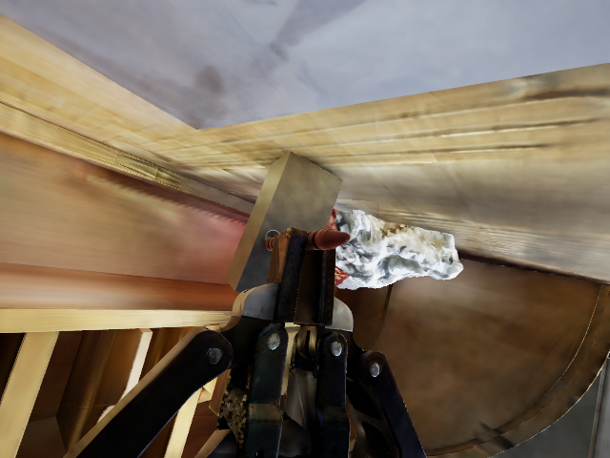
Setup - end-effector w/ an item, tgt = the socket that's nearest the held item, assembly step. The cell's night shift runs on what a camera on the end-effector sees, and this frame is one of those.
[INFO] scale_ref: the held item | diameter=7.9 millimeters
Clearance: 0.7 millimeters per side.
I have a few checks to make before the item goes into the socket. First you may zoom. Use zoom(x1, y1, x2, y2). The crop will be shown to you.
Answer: zoom(220, 170, 320, 270)
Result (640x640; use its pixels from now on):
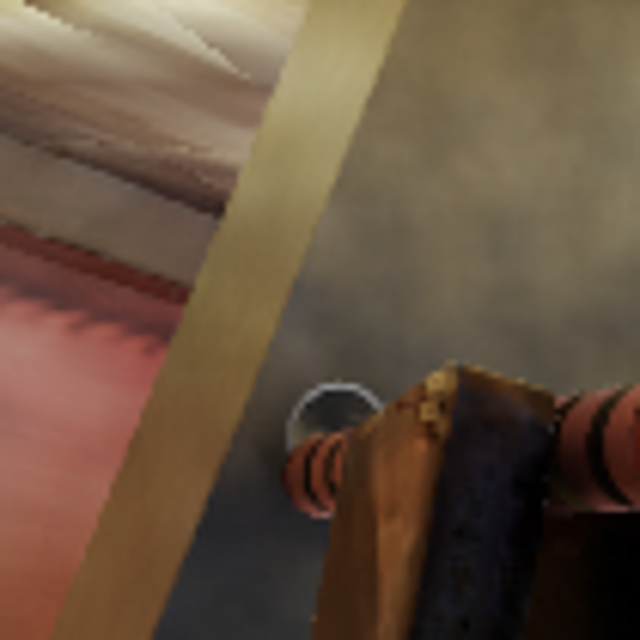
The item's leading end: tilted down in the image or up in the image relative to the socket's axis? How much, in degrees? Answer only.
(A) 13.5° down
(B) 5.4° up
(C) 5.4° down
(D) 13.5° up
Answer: C
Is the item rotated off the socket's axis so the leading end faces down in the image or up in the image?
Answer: down
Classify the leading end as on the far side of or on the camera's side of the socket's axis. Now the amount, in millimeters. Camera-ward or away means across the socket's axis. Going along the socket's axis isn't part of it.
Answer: camera's side, 1.6 mm
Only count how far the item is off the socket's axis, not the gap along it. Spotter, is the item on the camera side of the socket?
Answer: Yes
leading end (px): (318, 476)
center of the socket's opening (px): (338, 436)
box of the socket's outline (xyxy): [293, 388, 383, 483]
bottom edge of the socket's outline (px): (329, 482)
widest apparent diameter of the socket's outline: 95 px
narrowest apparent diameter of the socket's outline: 90 px
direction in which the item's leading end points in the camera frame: [-0.42, 0.08, 0.90]
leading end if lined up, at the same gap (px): (342, 436)
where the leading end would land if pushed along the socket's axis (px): (314, 476)
